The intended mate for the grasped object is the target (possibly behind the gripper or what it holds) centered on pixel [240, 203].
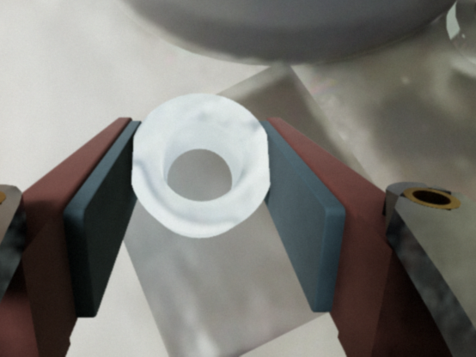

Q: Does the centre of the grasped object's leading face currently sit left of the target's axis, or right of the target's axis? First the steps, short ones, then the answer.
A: Bottom at (199, 180), target at (240, 203)
Gap along the axis ≈ 6.5 mm
Pushed straight on, it lands at (202, 183)
Its miss has a component of 37.5 px left
Scale that way ≈ 2.85 px/mm
Offset = 37.5 / 2.85 = 13.2 mm
So: left
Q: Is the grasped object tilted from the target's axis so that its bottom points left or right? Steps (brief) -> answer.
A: Bottom at (199, 180)
20 mm back along its center line: (200, 166)
If it were straight, that would be at (187, 164)
The difference has a component of 13.0 px right
At about 3.48 px/mm, that's 13.0 / 3.48 = 3.7 mm
Its top leans asin(3.7 / 20) = 11° that way, so its bottom points left
So: left
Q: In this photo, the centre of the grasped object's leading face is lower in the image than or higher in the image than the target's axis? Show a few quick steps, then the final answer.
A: Bottom at (199, 180), target at (240, 203)
Gap along the axis ≈ 6.5 mm
Pushed straight on, it lands at (202, 183)
Its miss has a component of 20.7 px up in the image
Scale that way ≈ 2.84 px/mm
Offset = 20.7 / 2.84 = 7.3 mm
So: higher
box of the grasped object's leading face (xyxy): [143, 127, 255, 237]
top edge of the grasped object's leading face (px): (200, 126)
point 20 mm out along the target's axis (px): (236, 192)
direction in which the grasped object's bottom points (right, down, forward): [-0.04, 0.28, 0.96]
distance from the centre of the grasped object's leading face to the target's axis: 15.1 mm
